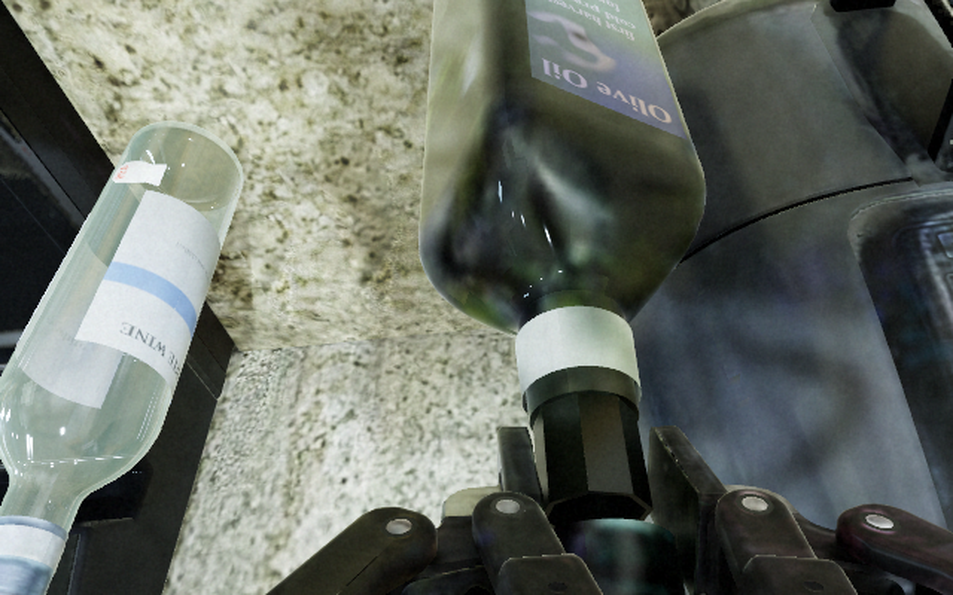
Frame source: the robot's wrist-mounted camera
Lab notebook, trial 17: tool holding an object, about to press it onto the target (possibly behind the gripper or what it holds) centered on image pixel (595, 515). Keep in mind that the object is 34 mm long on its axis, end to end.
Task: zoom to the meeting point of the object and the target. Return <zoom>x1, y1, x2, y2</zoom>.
<zoom>500, 345, 750, 595</zoom>
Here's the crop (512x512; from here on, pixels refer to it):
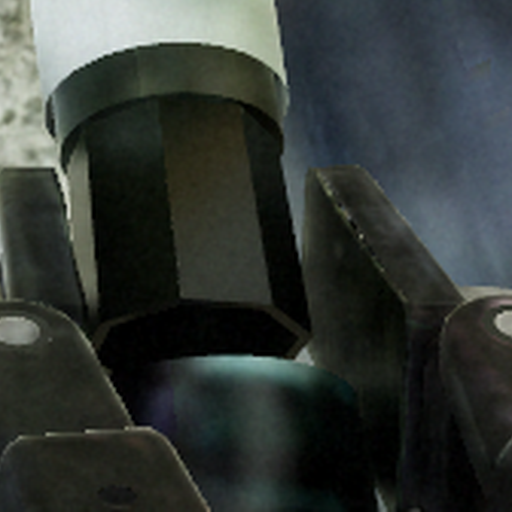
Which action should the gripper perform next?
Shift the object 6 mm away from the viewer. Then push it straight on.
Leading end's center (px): (206, 412)
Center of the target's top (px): (194, 348)
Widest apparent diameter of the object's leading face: 300 px
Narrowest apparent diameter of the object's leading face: 106 px
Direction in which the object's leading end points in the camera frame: [0.00, -0.77, 0.64]
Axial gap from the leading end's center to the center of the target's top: 9 mm
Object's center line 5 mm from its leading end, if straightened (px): (212, 461)
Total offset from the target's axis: 6 mm
